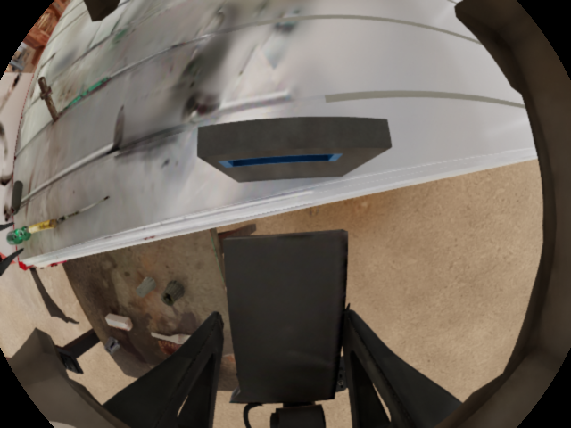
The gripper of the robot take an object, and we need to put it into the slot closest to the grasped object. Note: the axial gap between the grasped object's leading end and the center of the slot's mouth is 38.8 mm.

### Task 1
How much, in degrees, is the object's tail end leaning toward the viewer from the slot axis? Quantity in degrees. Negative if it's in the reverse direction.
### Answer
-1

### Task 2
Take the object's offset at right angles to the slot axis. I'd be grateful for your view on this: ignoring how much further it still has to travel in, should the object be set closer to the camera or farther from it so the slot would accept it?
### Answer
farther

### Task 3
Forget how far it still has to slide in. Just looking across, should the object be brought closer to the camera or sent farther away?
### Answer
farther away

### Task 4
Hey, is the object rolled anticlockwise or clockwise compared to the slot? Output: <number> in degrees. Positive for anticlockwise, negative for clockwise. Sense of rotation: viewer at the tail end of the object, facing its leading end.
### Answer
0

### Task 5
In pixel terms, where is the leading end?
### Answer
[285, 234]

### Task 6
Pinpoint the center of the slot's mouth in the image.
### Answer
[280, 159]

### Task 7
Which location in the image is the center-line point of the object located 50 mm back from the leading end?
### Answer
[292, 335]

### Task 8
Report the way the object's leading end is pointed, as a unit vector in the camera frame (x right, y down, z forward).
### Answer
[-0.07, -1.00, -0.03]

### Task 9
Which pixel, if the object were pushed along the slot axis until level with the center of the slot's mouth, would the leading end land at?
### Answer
[279, 145]

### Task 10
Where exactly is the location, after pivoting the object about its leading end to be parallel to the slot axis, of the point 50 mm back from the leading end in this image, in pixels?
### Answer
[291, 336]
